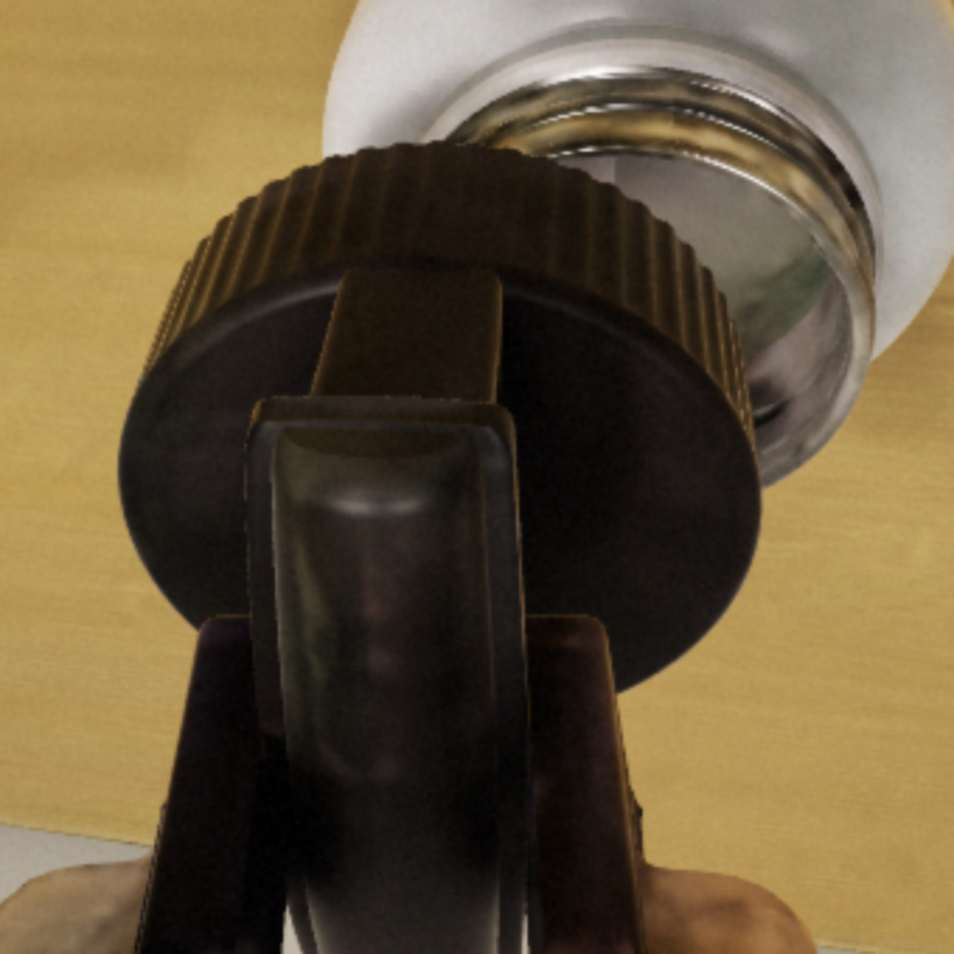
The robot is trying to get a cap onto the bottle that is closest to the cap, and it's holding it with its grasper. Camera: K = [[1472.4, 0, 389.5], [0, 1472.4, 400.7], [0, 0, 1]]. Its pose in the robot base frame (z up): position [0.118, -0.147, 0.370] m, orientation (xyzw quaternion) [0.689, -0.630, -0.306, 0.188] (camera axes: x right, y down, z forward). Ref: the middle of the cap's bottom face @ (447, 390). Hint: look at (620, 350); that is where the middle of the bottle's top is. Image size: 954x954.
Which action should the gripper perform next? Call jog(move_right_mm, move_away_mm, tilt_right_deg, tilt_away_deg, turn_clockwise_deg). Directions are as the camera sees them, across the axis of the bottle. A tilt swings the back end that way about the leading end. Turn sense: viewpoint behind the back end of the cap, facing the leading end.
jog(19.5, 0.1, -5, 1, 0)
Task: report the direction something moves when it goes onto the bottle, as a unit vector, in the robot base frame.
[0.00, 0.00, -1.00]
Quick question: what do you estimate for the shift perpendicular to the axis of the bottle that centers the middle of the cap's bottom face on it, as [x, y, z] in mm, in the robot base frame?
[-1.1, -19.5, 0.0]
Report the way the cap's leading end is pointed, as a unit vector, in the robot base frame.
[-0.01, 0.09, -1.00]
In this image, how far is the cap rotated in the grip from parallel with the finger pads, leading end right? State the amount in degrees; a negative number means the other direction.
+4
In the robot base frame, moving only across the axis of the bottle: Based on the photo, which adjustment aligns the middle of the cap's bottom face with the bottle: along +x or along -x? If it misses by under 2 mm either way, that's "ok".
ok
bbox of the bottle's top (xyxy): [387, 143, 868, 521]
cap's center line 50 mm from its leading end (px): (411, 742)
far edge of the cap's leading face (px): (423, 585)
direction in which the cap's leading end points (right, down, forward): [0.10, -0.65, 0.76]
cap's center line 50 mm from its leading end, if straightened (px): (363, 738)
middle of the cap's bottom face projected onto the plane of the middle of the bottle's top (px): (464, 323)
